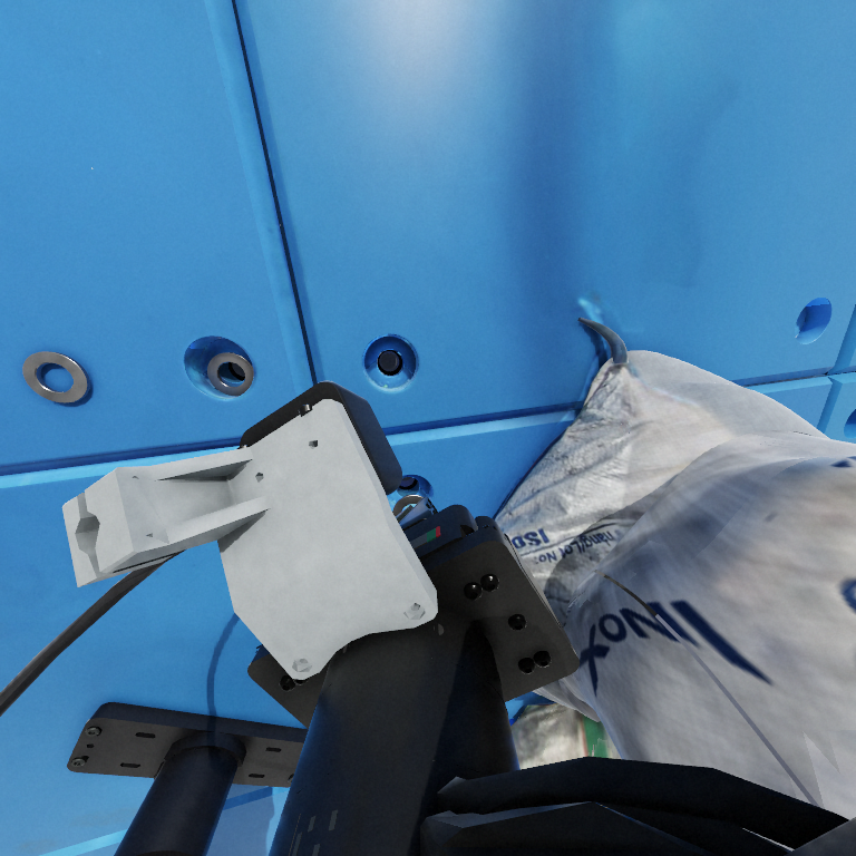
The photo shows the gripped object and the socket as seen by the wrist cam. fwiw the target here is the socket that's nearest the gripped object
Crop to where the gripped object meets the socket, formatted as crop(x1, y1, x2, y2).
crop(350, 460, 470, 580)
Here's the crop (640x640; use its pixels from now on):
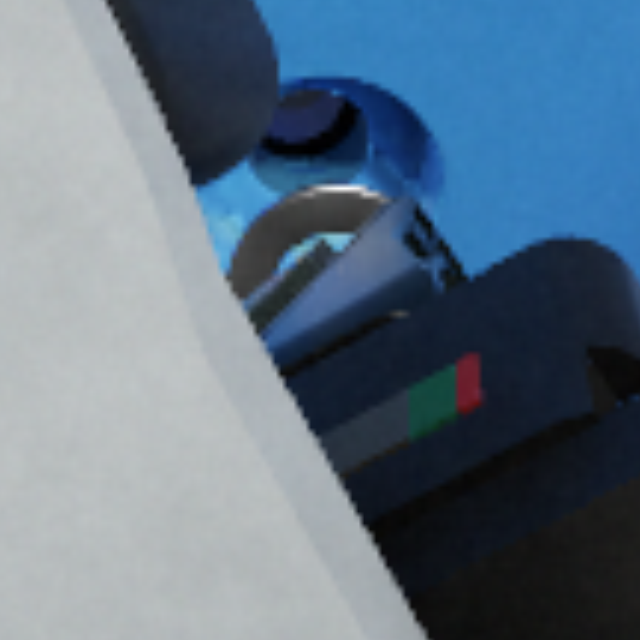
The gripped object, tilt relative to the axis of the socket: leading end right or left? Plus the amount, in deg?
right, 3°
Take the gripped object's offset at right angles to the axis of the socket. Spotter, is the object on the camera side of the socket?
Yes
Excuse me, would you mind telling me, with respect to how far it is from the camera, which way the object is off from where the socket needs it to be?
Too near the camera
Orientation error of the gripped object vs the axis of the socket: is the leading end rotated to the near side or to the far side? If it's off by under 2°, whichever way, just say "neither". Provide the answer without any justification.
far side
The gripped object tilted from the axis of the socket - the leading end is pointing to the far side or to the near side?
far side
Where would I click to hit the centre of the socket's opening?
[318, 193]
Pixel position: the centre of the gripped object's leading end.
[334, 286]
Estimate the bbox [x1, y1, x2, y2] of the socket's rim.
[191, 77, 441, 305]
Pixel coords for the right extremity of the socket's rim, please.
[443, 165]
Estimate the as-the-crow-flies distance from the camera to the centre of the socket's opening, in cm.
22.2 cm
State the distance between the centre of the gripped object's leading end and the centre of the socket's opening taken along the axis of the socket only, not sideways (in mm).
27.3 mm
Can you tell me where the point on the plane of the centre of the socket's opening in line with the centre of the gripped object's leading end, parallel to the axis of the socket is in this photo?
[315, 184]
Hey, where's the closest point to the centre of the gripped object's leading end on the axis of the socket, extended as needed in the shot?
[337, 296]
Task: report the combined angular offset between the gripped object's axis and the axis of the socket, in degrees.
10°
